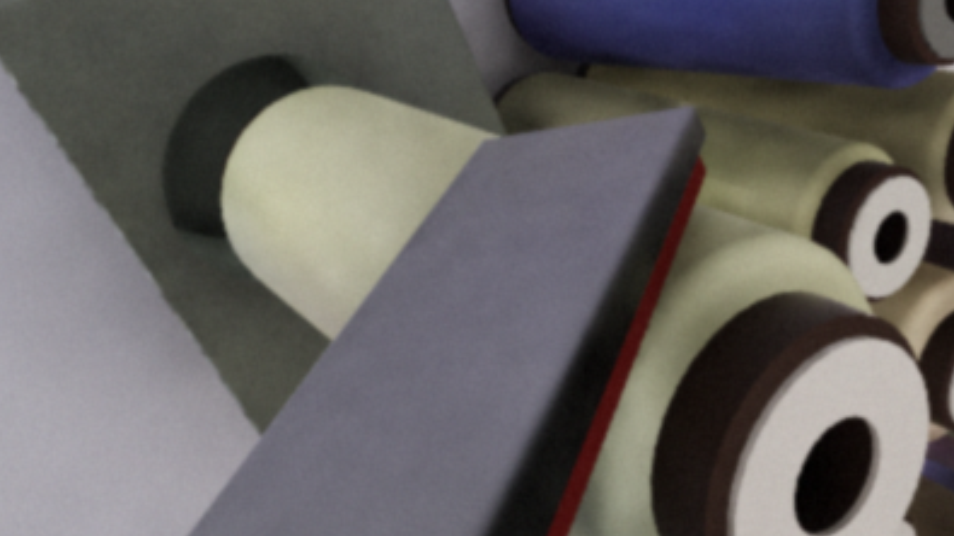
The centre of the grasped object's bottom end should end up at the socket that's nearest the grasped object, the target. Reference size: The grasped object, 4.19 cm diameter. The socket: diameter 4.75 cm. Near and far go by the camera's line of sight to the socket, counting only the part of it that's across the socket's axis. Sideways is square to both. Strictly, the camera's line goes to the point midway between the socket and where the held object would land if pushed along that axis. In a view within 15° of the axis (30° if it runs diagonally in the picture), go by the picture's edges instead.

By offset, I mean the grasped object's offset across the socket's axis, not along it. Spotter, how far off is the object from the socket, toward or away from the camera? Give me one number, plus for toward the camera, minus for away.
-5.7 mm
